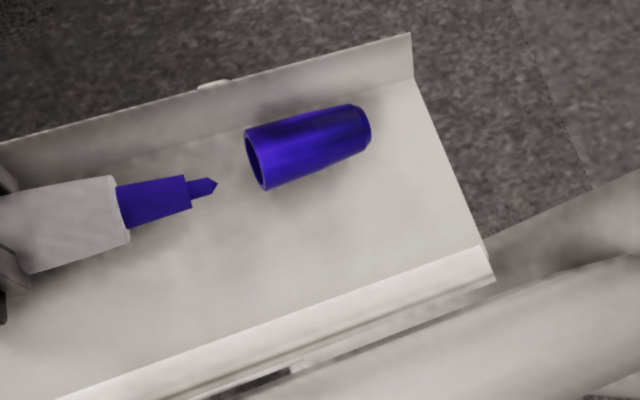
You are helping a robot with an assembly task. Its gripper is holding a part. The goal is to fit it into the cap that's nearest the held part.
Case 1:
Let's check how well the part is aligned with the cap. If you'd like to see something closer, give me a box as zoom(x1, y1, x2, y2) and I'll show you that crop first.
zoom(60, 60, 340, 340)
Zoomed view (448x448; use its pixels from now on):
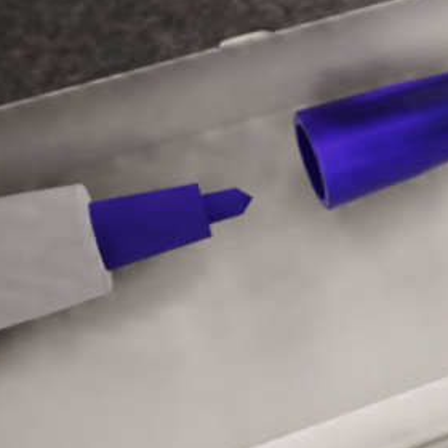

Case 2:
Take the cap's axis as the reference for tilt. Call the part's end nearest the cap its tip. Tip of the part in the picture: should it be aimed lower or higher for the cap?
higher

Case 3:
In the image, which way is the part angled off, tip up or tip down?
Tip down

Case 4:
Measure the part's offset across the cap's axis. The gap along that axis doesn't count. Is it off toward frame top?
No

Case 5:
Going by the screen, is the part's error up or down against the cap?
The error is down on the screen.

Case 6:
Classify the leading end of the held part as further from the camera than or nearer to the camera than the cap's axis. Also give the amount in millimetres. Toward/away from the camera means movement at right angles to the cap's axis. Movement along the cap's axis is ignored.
nearer, 0.9 mm
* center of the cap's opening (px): (310, 161)
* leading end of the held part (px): (253, 197)
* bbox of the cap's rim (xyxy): [296, 123, 325, 199]
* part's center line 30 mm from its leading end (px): (39, 252)
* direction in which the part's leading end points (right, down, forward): [0.95, -0.26, 0.20]
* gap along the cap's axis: 9.7 mm
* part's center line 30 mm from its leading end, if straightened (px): (43, 268)
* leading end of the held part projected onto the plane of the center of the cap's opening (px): (316, 176)
